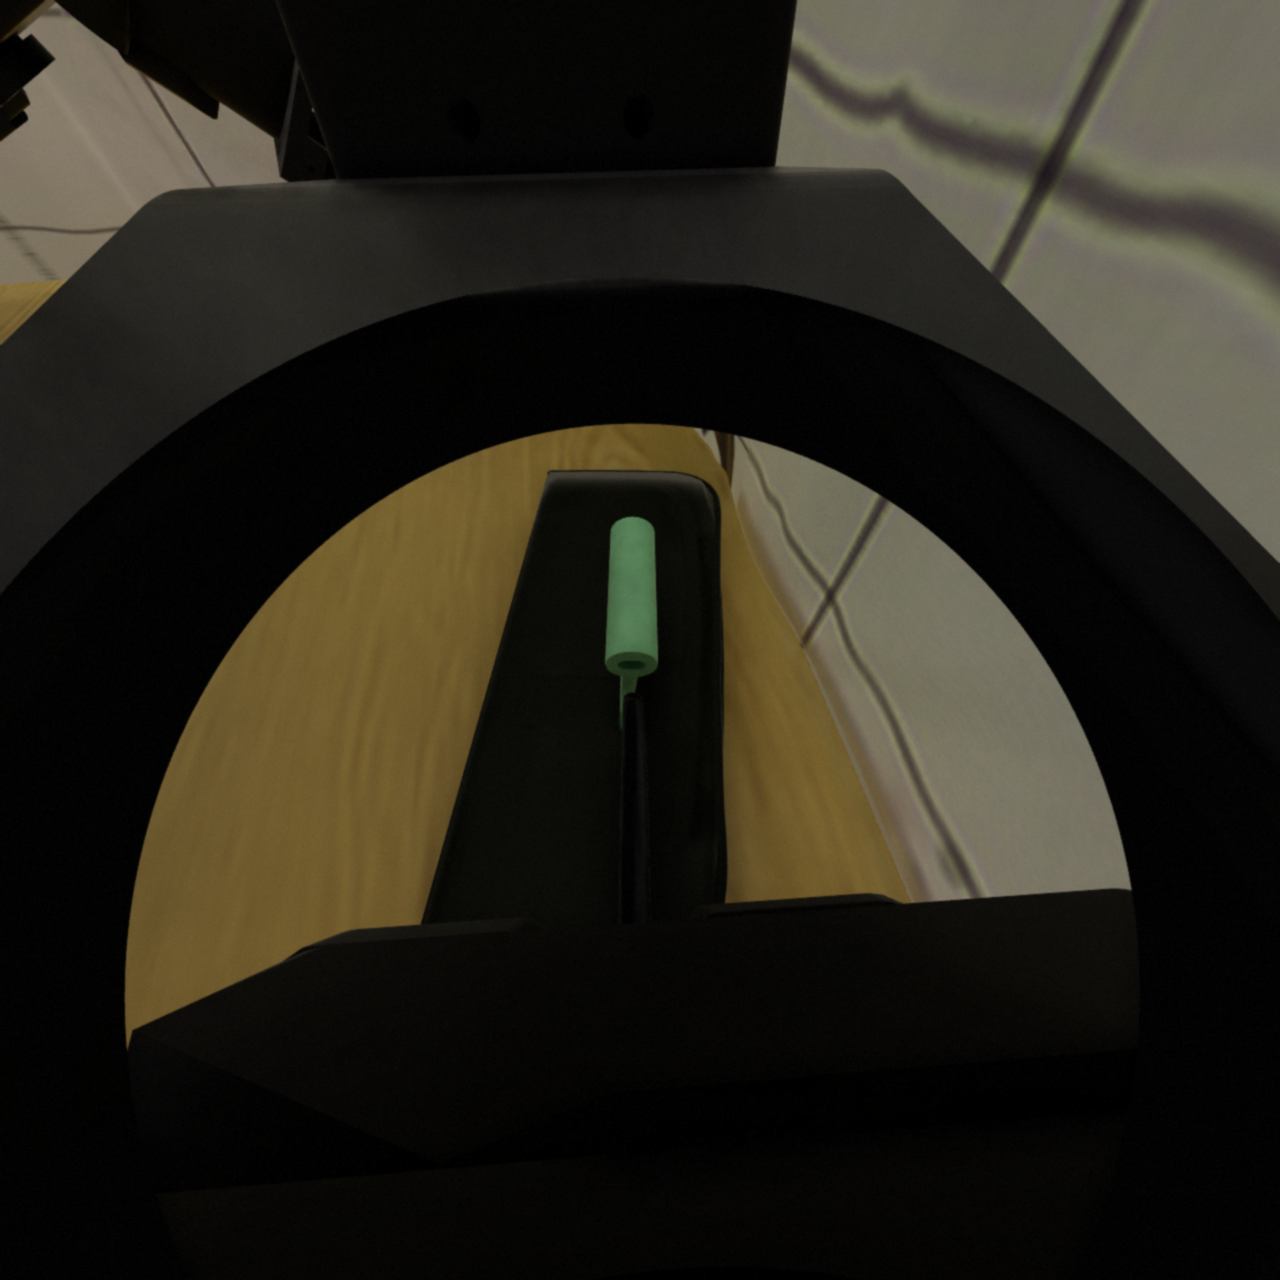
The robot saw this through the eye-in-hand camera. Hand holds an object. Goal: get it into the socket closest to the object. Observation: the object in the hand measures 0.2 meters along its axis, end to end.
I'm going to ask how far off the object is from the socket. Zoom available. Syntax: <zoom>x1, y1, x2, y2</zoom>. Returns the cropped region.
<zoom>520, 630, 730, 840</zoom>
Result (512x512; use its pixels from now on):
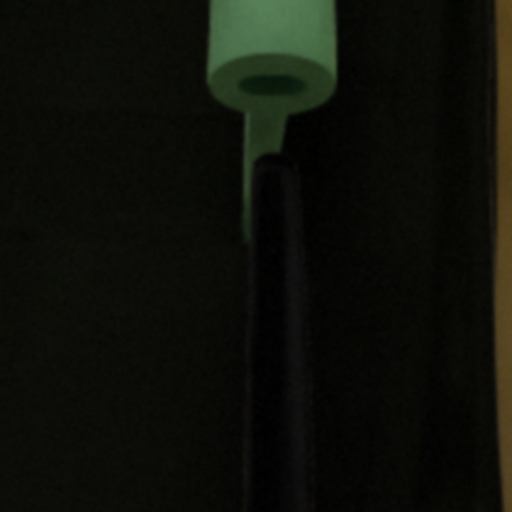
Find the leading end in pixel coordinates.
(274, 152)
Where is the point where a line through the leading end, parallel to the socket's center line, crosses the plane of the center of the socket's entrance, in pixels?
(275, 78)
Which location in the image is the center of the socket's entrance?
(272, 85)
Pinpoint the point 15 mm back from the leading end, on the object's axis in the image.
(274, 309)
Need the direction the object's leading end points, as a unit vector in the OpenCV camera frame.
[-0.01, -0.95, 0.30]
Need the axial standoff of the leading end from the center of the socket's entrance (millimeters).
8.5
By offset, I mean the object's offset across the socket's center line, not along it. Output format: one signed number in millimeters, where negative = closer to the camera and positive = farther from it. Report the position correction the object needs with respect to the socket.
1.6
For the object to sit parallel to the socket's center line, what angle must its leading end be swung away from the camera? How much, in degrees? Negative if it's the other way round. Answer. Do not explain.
15
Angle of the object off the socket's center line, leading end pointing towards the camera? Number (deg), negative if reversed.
15
